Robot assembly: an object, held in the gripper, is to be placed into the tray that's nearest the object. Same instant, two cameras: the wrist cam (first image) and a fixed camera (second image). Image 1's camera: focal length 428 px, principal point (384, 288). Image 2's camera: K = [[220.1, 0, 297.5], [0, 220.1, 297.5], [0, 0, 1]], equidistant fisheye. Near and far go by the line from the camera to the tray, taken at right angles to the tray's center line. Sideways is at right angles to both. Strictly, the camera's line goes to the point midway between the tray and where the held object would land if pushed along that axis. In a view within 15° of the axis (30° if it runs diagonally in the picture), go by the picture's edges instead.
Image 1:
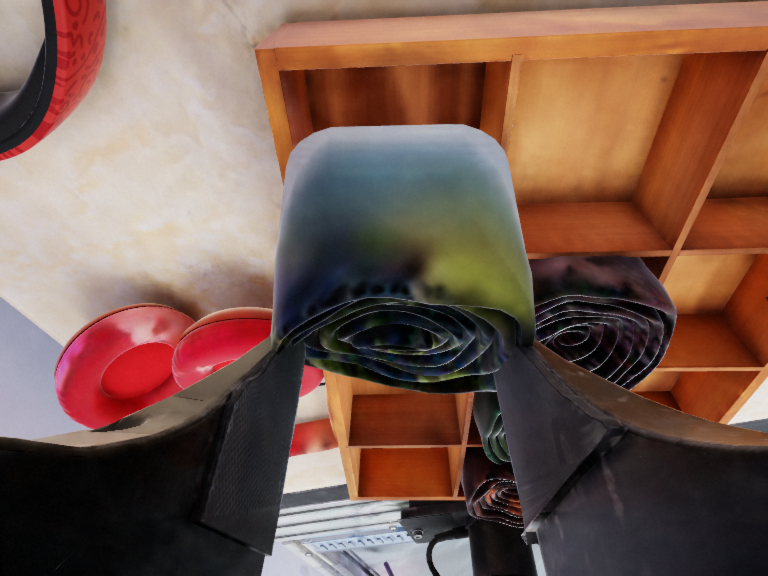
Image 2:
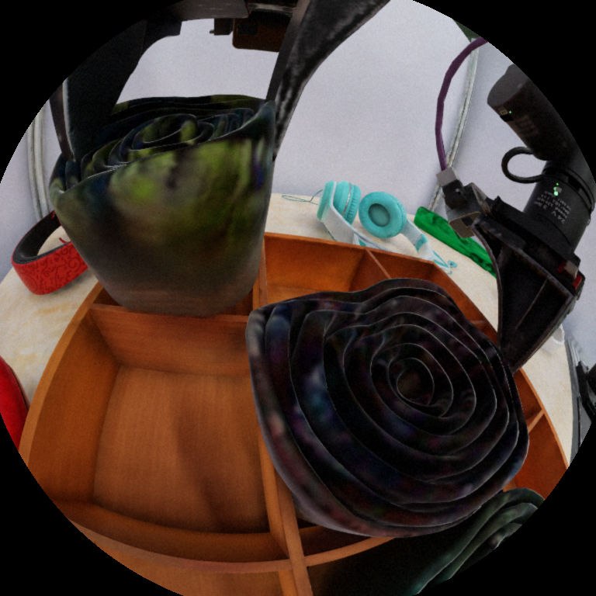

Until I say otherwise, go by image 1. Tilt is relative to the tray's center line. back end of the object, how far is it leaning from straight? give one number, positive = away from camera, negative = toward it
+21°

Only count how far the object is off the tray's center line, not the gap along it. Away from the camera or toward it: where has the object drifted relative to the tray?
Away from it
